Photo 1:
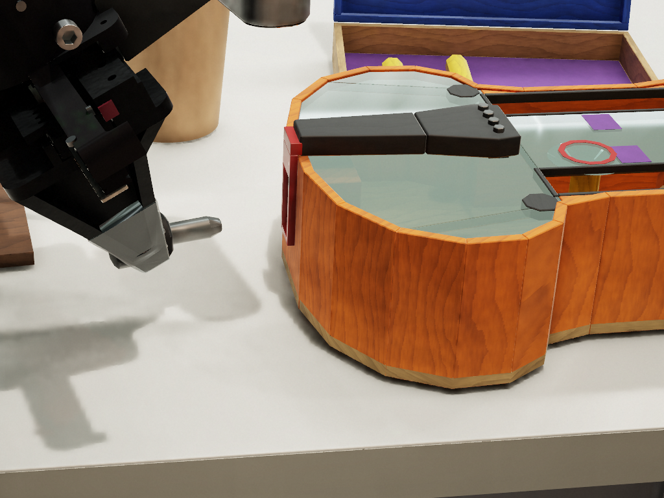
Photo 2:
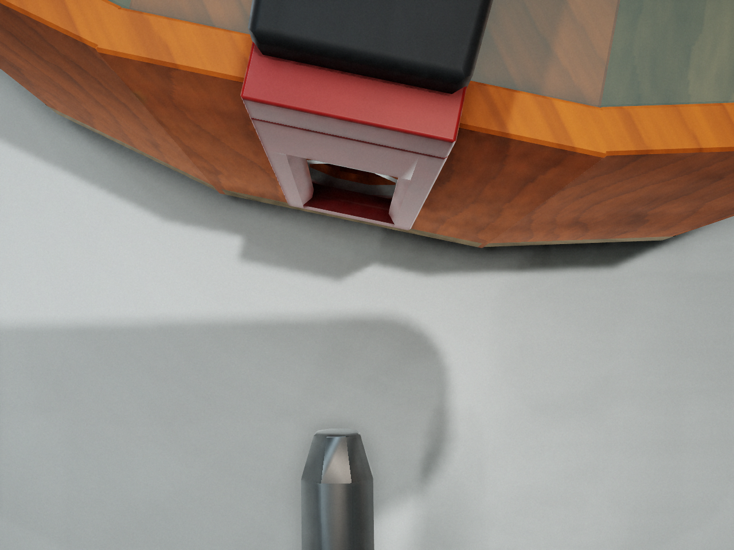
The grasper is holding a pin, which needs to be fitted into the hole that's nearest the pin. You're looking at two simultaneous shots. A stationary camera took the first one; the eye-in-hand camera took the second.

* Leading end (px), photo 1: x=220, y=224
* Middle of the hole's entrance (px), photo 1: x=285, y=200
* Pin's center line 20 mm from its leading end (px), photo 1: x=170, y=234
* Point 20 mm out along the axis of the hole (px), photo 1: x=233, y=203
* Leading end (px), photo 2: x=336, y=431
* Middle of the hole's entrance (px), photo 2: x=347, y=193
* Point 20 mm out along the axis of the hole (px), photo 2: x=310, y=377
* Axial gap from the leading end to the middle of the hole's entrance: 25.7 mm
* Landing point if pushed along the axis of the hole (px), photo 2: x=381, y=211
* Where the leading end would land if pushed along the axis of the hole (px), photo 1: x=286, y=221
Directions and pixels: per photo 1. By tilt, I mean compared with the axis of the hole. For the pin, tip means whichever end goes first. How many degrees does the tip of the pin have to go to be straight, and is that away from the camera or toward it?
10°, toward the camera
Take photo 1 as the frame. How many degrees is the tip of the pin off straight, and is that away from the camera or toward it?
10°, away from the camera
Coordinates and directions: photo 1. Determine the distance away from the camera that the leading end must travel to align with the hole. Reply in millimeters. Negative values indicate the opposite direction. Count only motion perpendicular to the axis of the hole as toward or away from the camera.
0.2
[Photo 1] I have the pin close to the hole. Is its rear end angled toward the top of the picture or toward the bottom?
Bottom
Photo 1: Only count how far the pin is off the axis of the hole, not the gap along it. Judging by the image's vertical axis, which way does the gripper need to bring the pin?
Up
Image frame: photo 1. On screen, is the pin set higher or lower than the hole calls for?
lower
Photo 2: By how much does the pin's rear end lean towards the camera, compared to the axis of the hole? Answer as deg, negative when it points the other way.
-1
